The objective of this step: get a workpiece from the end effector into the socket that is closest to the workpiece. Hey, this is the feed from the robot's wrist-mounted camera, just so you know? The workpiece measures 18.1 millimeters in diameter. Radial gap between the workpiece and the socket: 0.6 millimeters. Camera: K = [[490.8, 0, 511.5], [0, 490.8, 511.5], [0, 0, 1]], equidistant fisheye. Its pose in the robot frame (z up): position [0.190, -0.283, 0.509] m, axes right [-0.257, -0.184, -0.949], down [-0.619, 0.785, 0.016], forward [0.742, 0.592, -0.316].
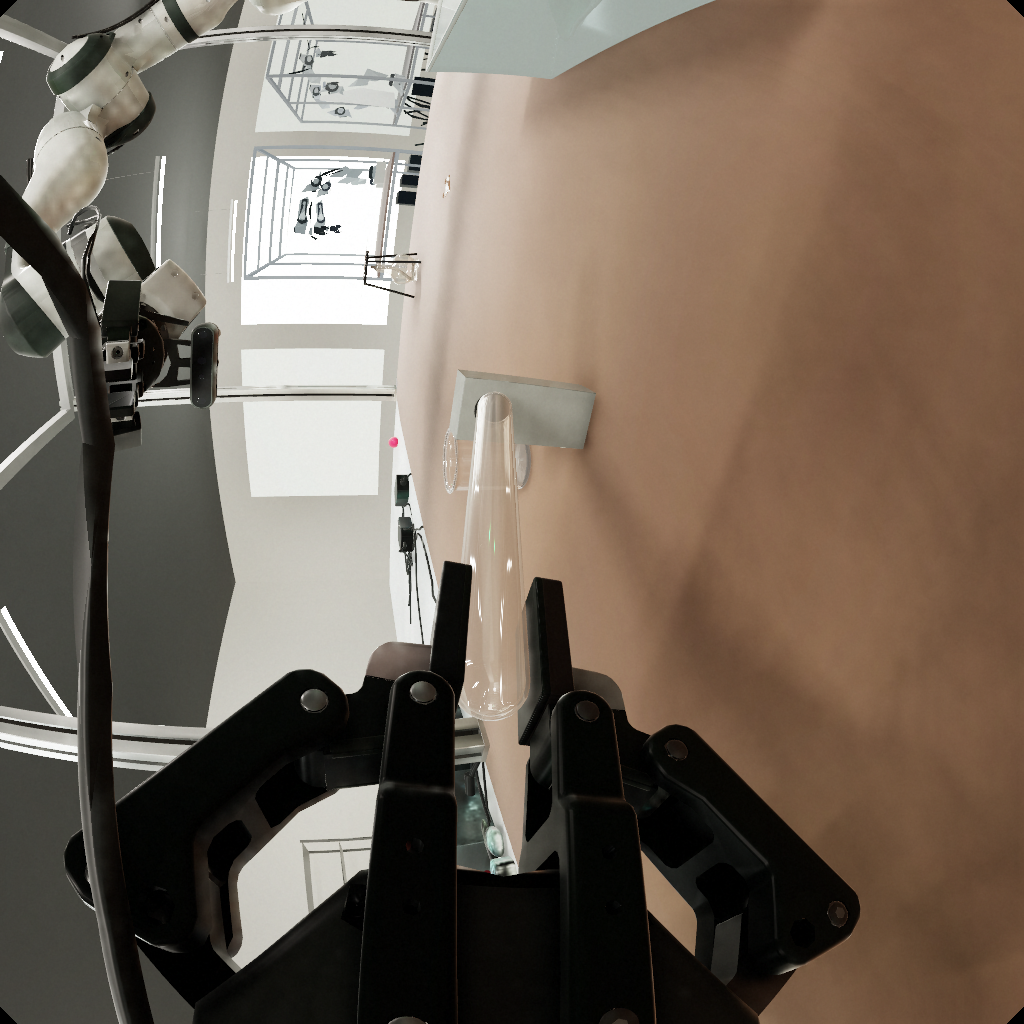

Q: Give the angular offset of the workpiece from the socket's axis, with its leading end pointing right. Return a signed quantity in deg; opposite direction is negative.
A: 15

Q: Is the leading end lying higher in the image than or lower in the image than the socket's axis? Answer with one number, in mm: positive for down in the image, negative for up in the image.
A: -2.0

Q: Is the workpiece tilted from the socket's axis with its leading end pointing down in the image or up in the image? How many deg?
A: 4 degrees up

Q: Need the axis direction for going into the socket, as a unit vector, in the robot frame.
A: [0.98, 0.20, 0.00]

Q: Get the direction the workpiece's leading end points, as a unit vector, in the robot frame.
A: [0.96, 0.08, -0.25]

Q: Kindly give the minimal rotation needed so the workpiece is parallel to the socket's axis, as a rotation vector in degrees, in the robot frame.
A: [3, -14, 6]

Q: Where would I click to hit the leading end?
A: (494, 407)

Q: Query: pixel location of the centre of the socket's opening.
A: (492, 410)

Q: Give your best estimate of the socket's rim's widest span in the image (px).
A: 37

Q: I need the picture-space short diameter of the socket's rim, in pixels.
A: 34

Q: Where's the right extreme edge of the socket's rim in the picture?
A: (509, 408)

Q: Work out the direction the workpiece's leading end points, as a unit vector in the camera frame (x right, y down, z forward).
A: [-0.02, -0.54, 0.84]

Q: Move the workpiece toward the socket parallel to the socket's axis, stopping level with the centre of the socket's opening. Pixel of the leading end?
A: (493, 406)
